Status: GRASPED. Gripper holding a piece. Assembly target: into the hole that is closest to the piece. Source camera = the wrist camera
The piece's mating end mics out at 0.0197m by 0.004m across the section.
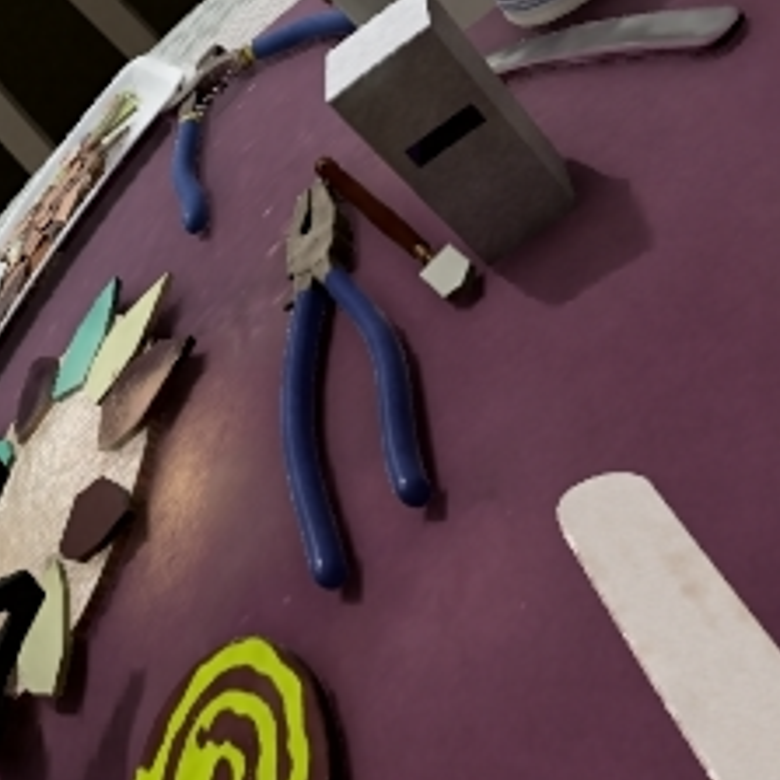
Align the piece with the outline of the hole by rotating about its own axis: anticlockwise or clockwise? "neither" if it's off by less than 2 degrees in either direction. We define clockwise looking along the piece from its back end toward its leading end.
anticlockwise
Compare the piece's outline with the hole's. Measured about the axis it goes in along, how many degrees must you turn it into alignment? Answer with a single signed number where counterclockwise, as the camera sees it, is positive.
+27 degrees
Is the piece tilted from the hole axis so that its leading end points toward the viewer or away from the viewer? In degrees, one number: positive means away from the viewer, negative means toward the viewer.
20
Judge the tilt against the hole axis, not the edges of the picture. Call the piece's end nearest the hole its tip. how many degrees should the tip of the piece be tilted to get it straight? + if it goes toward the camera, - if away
+20°
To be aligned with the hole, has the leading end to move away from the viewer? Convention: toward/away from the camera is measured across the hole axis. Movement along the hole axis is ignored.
yes
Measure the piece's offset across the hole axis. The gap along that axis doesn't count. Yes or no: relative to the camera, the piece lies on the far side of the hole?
No
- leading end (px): [592, 486]
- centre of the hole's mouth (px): [445, 135]
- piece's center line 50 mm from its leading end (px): [680, 618]
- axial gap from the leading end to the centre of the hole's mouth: 156 mm
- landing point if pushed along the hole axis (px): [486, 108]
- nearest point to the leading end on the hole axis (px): [533, 523]
